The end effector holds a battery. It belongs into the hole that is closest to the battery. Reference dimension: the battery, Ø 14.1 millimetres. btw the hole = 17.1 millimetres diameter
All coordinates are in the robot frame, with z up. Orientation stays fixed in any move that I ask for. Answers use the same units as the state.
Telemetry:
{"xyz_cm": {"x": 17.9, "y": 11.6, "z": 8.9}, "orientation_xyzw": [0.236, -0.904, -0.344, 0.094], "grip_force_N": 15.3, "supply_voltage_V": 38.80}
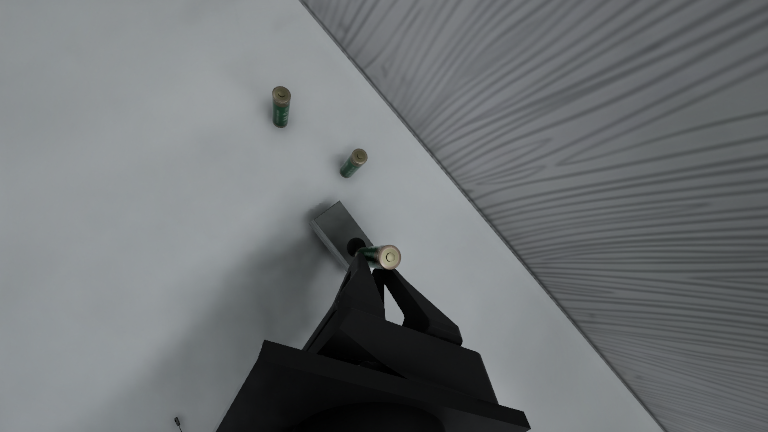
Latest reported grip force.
15.3 N
